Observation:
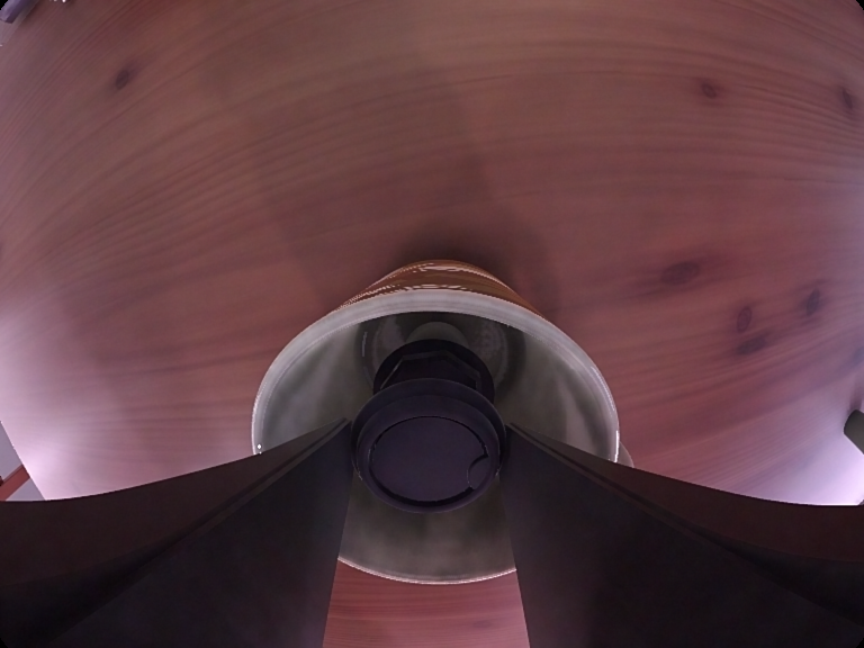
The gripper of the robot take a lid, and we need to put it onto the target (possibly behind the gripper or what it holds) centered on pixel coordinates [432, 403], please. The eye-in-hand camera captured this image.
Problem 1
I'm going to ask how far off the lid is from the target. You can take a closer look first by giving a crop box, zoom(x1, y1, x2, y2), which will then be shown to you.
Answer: zoom(280, 280, 550, 550)
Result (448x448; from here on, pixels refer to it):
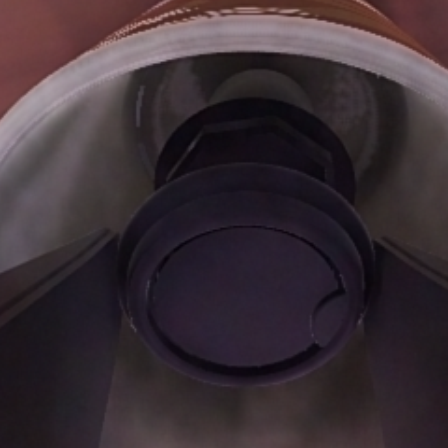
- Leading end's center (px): (245, 276)
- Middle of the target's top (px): (252, 204)
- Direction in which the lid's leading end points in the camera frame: [-0.03, -0.31, 0.95]
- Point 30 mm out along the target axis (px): (243, 322)
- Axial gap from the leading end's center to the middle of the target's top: 20.8 mm
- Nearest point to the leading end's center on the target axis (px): (246, 279)
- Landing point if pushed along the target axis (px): (251, 202)

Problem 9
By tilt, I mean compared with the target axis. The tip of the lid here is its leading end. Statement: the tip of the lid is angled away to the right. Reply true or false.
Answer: false

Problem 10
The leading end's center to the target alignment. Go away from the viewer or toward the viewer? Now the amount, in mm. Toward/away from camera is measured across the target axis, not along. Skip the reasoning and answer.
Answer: Away, 0.4 mm
